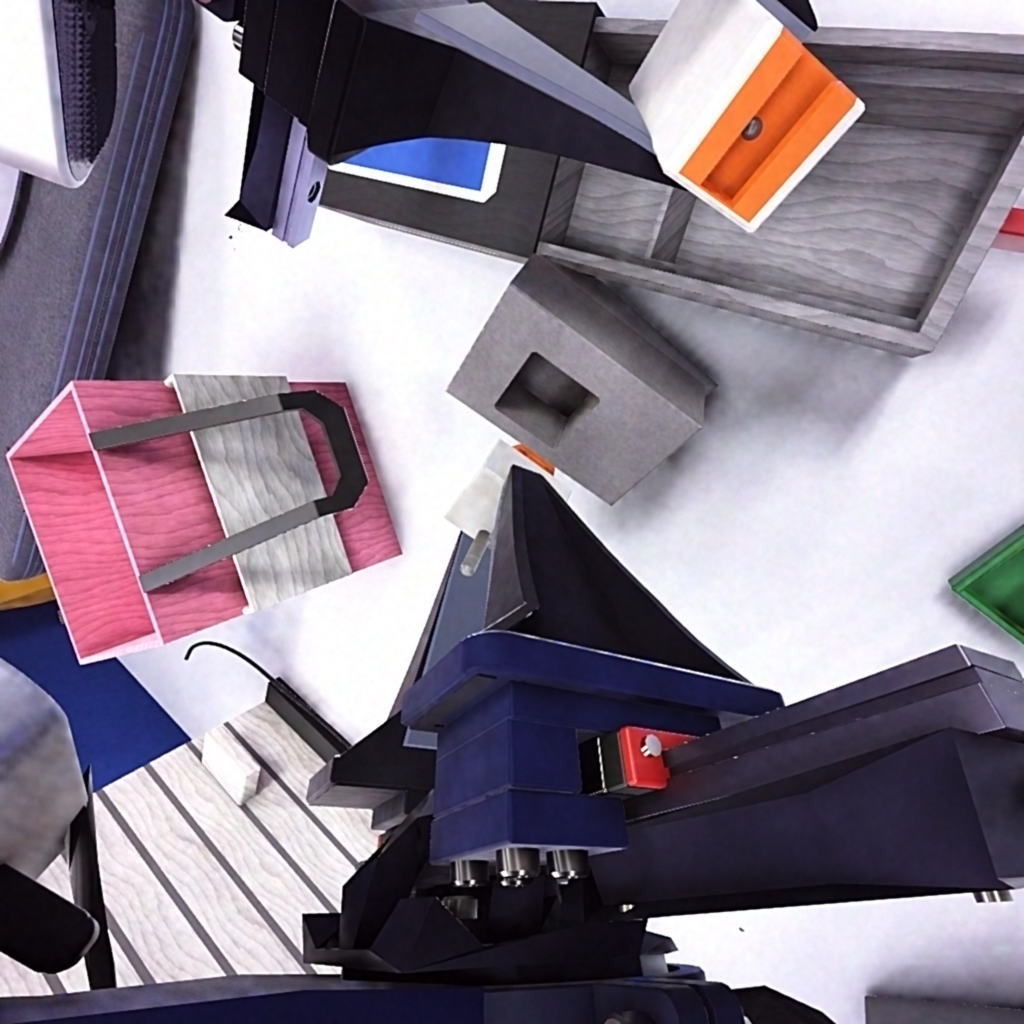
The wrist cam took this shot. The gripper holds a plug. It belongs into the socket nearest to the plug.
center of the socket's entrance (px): (545,403)
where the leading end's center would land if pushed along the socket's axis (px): (543,422)
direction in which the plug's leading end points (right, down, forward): [0.30, -0.64, 0.71]
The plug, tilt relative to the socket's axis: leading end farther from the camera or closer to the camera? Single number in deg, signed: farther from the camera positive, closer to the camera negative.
0
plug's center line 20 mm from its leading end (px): (499,518)
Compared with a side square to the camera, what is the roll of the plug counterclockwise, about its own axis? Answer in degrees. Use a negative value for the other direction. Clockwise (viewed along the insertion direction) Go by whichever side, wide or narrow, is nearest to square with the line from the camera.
-12
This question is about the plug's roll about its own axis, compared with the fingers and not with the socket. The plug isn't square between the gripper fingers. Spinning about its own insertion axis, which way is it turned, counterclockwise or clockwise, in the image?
clockwise
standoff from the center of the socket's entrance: 30.2 mm
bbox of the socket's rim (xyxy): [492, 349, 601, 450]
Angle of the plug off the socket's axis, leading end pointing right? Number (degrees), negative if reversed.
1
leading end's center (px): (519,475)
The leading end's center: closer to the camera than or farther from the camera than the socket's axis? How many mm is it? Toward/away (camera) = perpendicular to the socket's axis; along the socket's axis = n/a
7.2 mm farther
